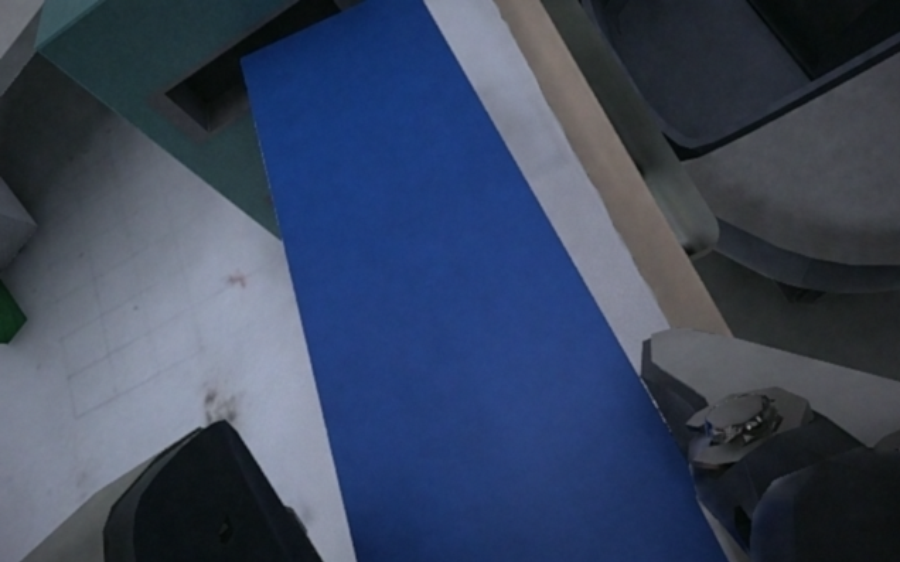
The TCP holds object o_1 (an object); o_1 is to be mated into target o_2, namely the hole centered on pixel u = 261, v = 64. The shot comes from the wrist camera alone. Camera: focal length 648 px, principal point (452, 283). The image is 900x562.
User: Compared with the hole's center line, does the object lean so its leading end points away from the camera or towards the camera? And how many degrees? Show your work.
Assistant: If it were straight, the object would be seen about 31° from end-on
It's seen about 33° from end-on
Its back end leans 33 - 31 = 2° away from the camera, so its leading end points towards the camera
Answer: 2° towards
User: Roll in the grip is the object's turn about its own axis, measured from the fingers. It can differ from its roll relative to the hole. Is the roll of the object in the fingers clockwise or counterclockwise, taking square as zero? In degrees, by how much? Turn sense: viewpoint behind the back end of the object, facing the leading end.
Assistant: 8° clockwise
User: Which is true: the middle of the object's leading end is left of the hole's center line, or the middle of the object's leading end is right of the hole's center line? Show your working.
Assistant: Leading end at (336, 40), hole at (261, 64)
Gap along the axis ≈ 1.9 mm
Pushed straight in, it lands at (334, 36)
Its miss has a component of 77.5 px right
Scale that way ≈ 3.71 px/mm
Offset = 77.5 / 3.71 = 20.9 mm
Answer: right
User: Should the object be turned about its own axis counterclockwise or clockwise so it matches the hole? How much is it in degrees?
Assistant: 11° counterclockwise
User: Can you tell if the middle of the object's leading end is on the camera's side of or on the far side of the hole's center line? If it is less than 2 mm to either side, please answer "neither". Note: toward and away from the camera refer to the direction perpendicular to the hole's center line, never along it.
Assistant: camera's side
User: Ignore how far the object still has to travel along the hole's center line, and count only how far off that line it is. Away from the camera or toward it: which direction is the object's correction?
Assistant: Away from the camera.
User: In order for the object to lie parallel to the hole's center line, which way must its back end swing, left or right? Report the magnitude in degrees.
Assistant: 3° left
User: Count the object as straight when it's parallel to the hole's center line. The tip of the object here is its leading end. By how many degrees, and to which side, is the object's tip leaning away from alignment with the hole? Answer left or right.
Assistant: 3 degrees, left
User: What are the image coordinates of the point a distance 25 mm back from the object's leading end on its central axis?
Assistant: (357, 95)
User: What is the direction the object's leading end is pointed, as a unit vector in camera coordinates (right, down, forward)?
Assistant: [-0.32, -0.76, 0.57]
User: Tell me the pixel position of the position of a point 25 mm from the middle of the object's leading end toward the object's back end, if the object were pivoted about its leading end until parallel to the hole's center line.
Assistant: (352, 95)
